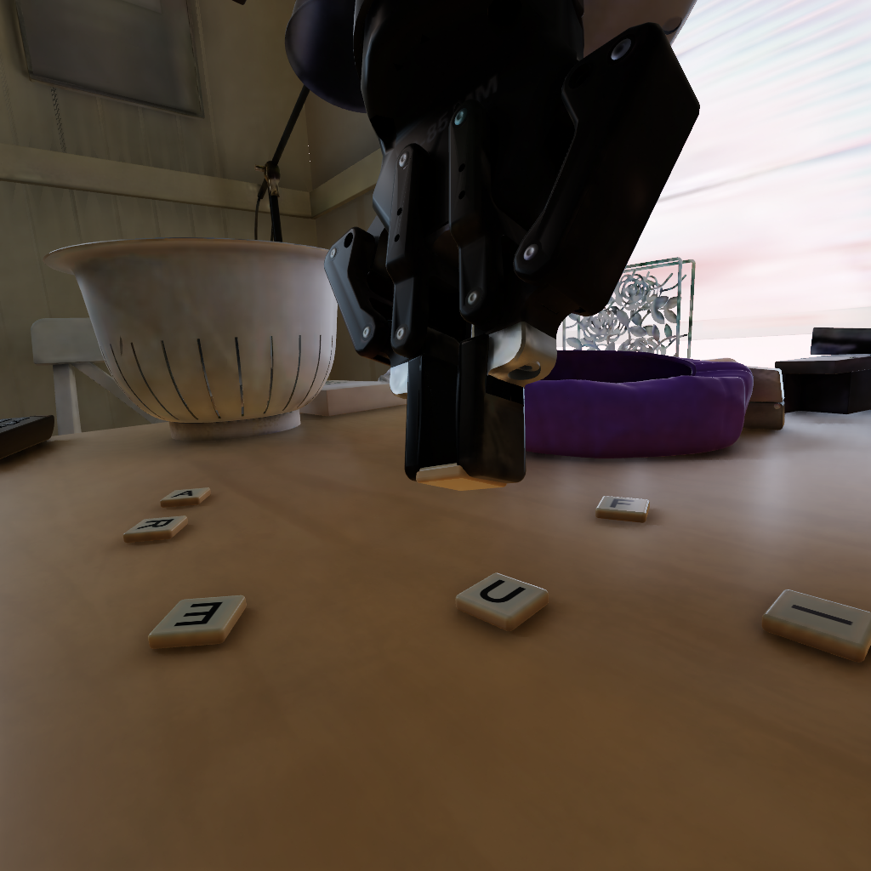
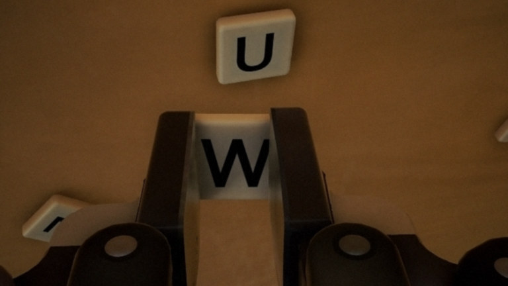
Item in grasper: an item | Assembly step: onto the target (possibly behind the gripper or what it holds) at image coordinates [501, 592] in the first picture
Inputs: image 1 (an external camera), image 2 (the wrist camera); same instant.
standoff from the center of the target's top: 2.84 cm
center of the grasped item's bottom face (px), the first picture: [461, 485]

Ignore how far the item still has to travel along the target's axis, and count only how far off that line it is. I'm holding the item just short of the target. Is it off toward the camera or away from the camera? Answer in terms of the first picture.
It's off away from the camera.

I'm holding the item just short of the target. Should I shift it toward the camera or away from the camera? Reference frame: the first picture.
I should shift it toward the camera.
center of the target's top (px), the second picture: [257, 53]
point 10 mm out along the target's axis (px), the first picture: [500, 558]
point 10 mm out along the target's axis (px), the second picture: [268, 81]
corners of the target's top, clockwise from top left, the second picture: [219, 27], [298, 16], [290, 75], [218, 86]
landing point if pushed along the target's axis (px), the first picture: [465, 579]

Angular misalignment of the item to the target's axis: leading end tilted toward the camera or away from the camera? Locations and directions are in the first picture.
toward

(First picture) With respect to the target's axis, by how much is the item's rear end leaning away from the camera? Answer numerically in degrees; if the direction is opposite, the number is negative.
25
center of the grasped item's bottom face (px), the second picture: [234, 152]
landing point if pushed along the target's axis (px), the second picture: [206, 62]
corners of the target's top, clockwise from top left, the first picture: [452, 595], [495, 570], [551, 589], [509, 619]

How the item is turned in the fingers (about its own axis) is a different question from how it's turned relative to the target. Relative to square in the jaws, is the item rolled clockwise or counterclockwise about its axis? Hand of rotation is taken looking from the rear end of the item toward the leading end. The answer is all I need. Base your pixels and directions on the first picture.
clockwise

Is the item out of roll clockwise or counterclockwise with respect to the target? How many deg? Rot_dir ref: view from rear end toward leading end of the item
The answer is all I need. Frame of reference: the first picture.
clockwise, 2 degrees

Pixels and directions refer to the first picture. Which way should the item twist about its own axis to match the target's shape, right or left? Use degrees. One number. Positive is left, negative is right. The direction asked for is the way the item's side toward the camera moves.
-2
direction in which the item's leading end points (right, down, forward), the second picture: [-0.05, -0.48, 0.88]
